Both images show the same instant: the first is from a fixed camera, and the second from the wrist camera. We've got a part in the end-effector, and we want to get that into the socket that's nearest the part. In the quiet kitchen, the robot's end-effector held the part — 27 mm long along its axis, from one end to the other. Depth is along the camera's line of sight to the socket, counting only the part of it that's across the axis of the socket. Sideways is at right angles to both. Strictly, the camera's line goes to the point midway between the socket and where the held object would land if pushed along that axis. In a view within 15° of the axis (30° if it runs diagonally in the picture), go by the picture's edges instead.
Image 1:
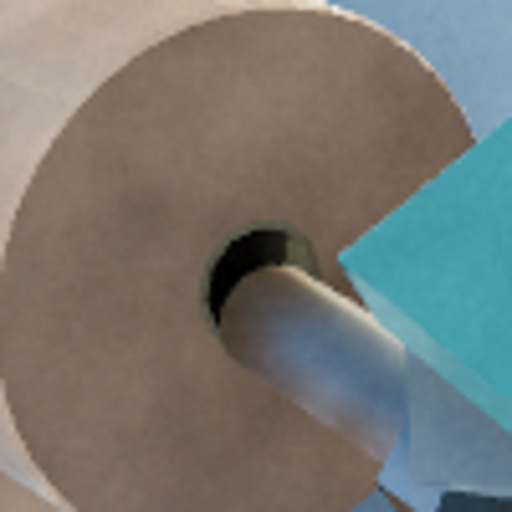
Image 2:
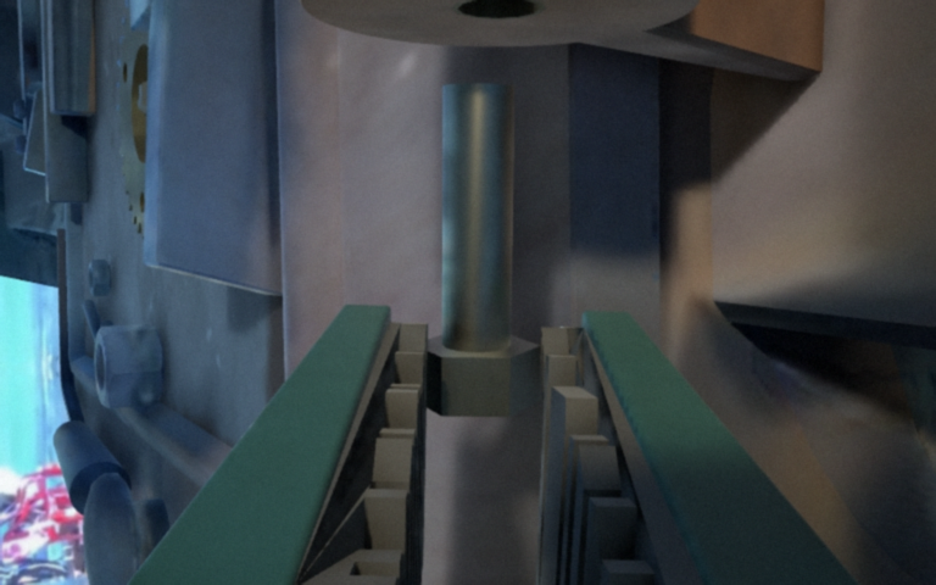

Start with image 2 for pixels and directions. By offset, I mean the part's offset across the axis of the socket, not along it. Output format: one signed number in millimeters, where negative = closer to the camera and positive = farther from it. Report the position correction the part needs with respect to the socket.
-2.2
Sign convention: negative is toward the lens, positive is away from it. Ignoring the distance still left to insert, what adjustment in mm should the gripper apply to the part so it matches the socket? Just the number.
-2.2
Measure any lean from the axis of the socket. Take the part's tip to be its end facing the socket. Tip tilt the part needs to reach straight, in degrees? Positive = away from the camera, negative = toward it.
+4.3°
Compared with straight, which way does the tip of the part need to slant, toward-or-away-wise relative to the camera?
Away from the camera
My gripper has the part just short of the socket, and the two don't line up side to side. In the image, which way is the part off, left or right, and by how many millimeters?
Left, 1.6 mm
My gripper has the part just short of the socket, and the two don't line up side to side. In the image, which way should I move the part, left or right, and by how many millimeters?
Right, 1.6 mm
